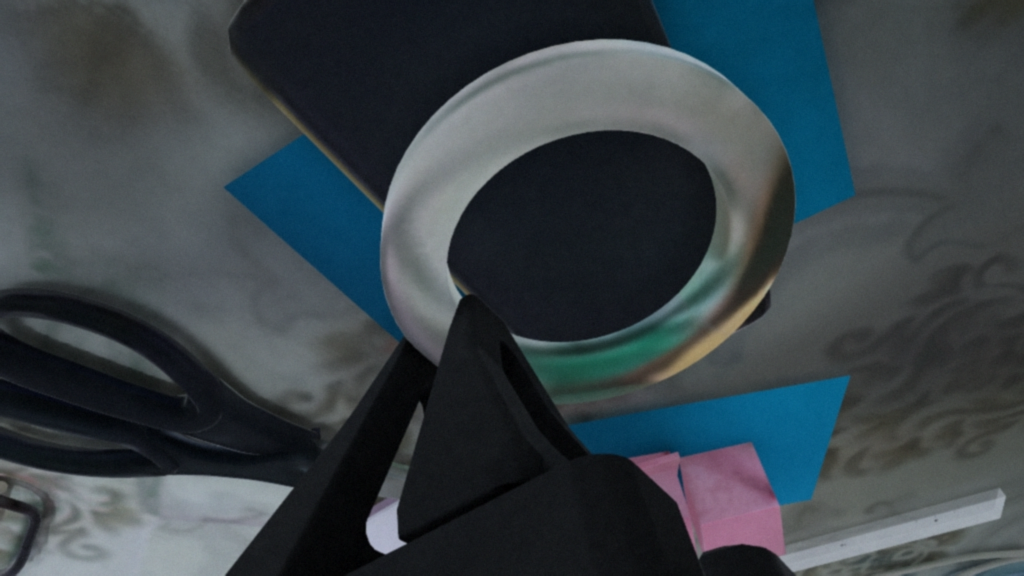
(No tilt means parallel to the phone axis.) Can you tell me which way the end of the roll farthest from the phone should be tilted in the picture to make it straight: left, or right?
Left
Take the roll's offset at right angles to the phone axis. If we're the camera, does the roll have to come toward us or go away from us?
away from us
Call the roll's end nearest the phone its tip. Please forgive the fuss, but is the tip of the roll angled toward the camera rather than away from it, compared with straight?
No
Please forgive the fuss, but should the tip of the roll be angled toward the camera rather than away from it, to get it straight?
Yes
